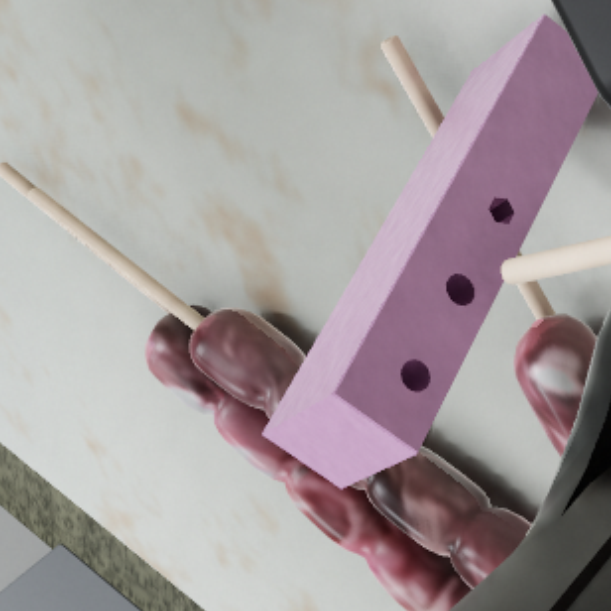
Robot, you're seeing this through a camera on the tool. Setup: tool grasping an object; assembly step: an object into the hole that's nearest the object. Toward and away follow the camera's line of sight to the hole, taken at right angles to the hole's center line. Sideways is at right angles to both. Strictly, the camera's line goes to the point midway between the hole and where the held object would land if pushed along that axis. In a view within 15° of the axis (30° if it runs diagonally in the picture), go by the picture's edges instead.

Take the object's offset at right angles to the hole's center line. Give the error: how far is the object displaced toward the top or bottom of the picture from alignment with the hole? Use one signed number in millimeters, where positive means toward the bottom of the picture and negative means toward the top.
+2 mm

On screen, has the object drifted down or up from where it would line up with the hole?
Down

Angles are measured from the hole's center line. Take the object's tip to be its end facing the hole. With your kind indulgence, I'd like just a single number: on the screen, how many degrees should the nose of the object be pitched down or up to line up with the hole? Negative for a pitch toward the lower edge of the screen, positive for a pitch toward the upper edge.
-10°
